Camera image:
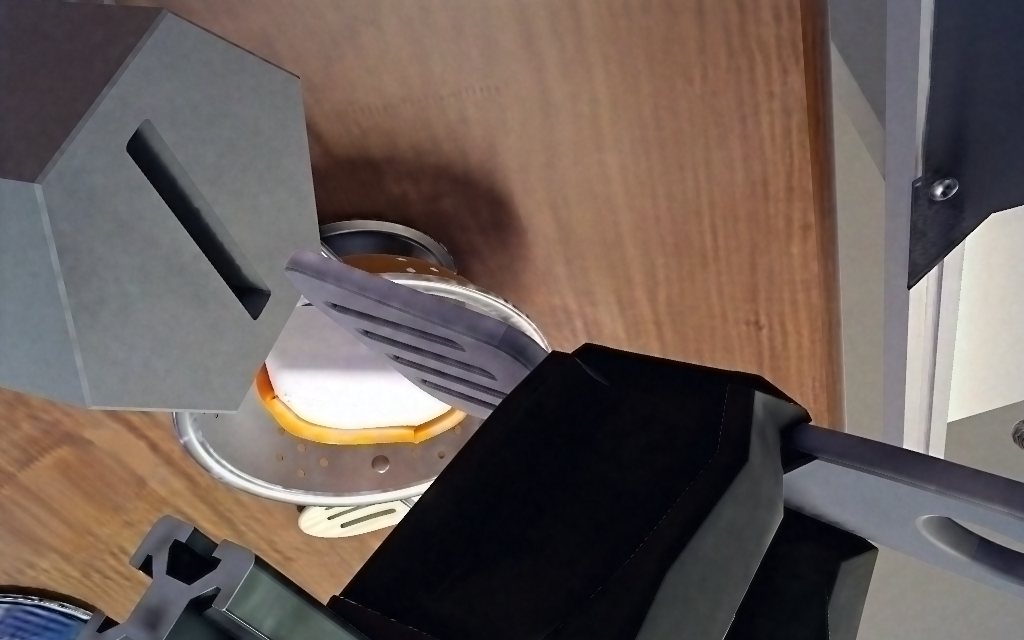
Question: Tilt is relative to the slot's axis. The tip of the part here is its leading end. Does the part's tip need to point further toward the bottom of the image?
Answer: Yes
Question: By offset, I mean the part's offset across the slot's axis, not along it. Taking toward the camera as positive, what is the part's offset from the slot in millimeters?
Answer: 7 mm
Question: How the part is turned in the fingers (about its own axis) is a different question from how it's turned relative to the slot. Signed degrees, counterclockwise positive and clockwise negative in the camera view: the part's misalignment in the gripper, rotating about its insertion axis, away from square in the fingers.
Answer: 6°
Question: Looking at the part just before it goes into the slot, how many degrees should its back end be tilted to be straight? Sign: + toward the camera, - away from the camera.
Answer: -17°
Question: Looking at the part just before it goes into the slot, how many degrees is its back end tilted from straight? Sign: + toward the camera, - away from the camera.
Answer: +17°
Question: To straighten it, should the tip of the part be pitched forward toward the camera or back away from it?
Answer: The tip should be pitched forward toward the camera.
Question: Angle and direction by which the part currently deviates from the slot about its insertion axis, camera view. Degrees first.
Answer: 8° counterclockwise
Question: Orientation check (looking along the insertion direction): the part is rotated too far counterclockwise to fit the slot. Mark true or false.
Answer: True
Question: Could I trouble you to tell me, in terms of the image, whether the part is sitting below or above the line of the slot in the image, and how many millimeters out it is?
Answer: Below, 10 mm
